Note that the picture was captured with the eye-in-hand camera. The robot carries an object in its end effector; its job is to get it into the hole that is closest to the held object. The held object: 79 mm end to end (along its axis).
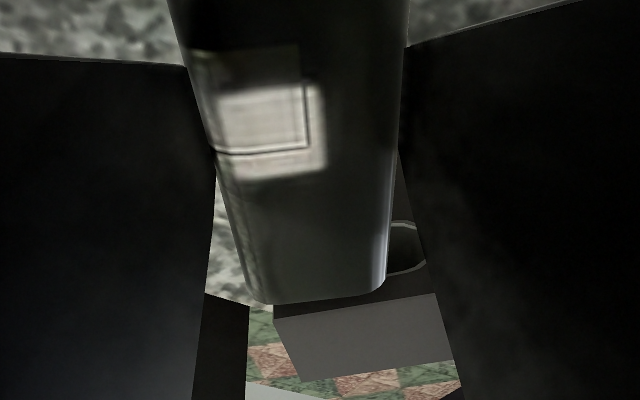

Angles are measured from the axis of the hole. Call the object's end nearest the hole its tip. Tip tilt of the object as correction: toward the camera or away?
As correction, the tip should be tilted 2° toward the camera.

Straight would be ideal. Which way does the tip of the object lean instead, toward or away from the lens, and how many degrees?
Away from the lens, 2°

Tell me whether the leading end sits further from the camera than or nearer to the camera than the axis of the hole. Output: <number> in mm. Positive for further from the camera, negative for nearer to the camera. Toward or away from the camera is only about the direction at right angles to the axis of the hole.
-11.2

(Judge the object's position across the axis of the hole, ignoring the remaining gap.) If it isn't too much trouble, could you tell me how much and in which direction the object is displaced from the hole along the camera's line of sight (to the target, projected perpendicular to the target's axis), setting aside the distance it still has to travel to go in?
11.2 mm toward the camera

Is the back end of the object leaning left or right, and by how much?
Right, 8°

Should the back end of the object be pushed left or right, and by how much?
Left, 8°
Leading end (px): (317, 275)
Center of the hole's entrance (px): (366, 251)
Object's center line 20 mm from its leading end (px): (308, 191)
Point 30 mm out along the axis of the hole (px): (343, 135)
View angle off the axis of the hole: 40°
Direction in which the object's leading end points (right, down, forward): [0.06, 0.72, 0.70]
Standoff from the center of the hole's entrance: 10.7 mm
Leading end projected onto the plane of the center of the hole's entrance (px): (328, 308)
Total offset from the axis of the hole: 15.1 mm
